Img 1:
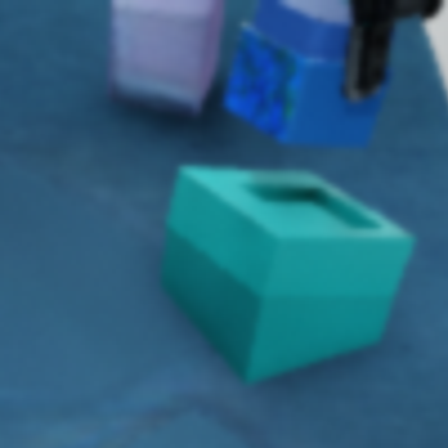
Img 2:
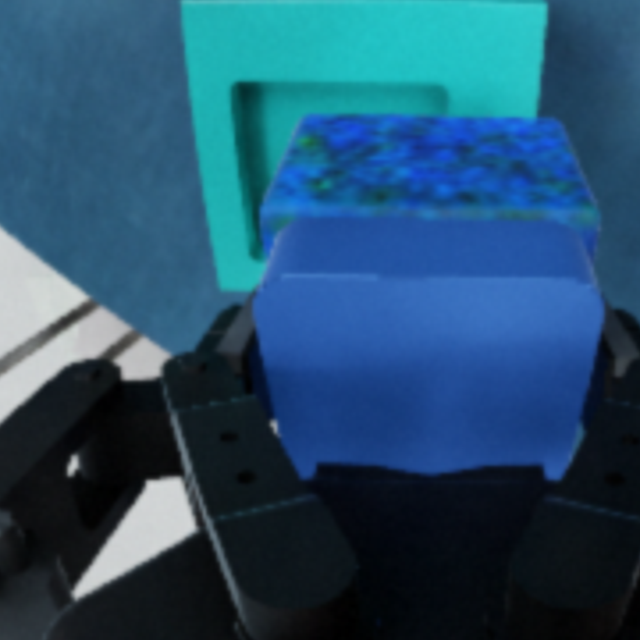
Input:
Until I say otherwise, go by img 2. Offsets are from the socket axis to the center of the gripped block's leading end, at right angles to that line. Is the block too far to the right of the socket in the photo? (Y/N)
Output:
Y
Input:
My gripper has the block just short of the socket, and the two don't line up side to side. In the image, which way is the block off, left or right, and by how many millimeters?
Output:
Right, 26 mm
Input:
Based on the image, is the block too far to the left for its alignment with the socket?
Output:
No
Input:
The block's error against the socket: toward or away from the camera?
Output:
Toward
